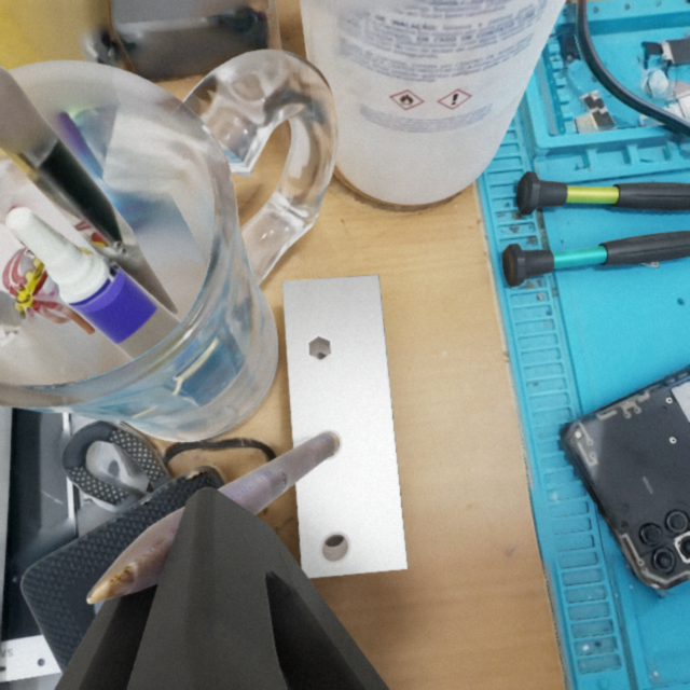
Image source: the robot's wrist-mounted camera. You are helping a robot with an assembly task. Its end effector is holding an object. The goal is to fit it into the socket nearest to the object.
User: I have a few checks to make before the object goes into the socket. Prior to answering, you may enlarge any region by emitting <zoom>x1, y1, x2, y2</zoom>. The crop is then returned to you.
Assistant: <zoom>260, 380, 370, 490</zoom>
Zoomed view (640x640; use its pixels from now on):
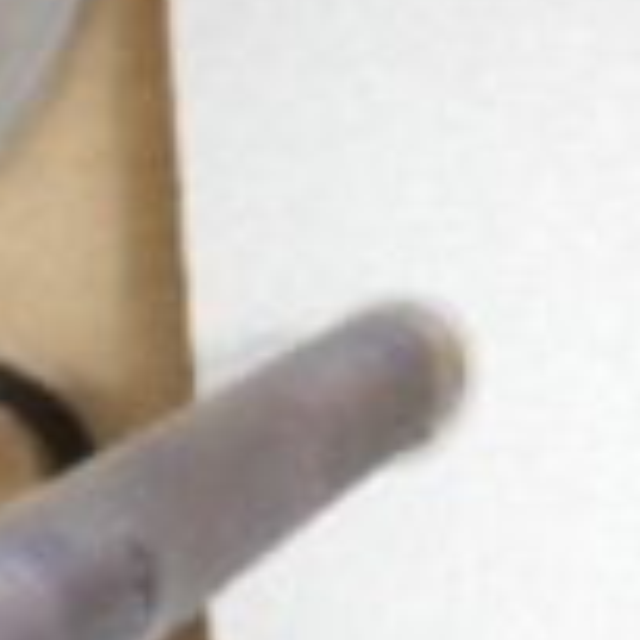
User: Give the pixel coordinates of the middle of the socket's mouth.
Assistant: (392,381)
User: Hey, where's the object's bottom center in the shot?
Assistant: (396,372)
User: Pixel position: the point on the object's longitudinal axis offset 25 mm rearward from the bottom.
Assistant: (294,440)
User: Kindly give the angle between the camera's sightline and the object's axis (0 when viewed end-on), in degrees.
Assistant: 13
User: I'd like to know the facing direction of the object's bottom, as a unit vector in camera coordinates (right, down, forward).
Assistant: [0.16, 0.04, 0.99]
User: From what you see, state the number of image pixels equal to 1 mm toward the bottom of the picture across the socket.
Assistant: 17.6
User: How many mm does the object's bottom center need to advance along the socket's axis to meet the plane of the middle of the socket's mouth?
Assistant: Can't tell exactly when looking along the axis: probably 0 to 21 mm. A look from the side would settle it.
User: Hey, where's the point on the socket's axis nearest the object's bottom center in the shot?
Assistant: (393,375)
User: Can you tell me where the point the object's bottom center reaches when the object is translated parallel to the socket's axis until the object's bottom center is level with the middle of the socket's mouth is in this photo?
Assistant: (395,379)
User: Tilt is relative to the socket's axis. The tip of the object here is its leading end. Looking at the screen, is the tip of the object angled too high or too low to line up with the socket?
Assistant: Too high
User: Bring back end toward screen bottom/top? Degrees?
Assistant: Toward screen top, 8°
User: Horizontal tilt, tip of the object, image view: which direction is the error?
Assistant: Right
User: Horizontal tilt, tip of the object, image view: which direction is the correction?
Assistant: Left
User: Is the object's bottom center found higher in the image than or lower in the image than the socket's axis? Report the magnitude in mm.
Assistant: 0 mm
